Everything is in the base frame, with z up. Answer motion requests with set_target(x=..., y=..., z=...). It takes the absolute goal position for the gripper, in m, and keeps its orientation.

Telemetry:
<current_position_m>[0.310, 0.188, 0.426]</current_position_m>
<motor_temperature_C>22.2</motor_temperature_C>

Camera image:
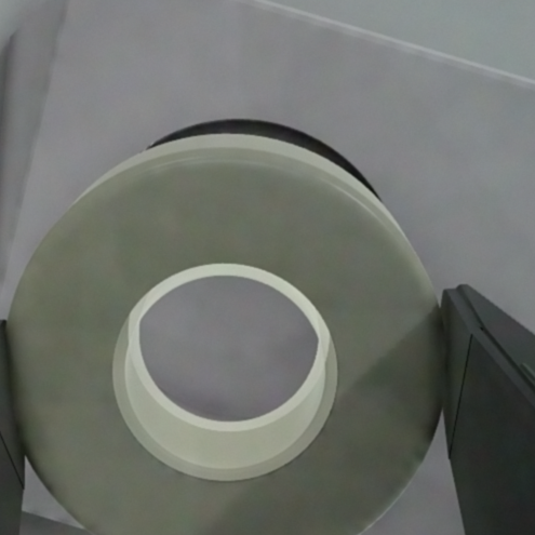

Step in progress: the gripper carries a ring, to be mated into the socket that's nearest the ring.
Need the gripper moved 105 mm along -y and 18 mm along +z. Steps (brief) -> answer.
Now at [0.310, 0.188, 0.426]
Move by [0.000, -0.105, 0.018]
x: 0.310 + 0.000 = 0.310
y: 0.188 - 0.105 = 0.083
z: 0.426 + 0.018 = 0.444
Final answer: set_target(x=0.310, y=0.083, z=0.444)
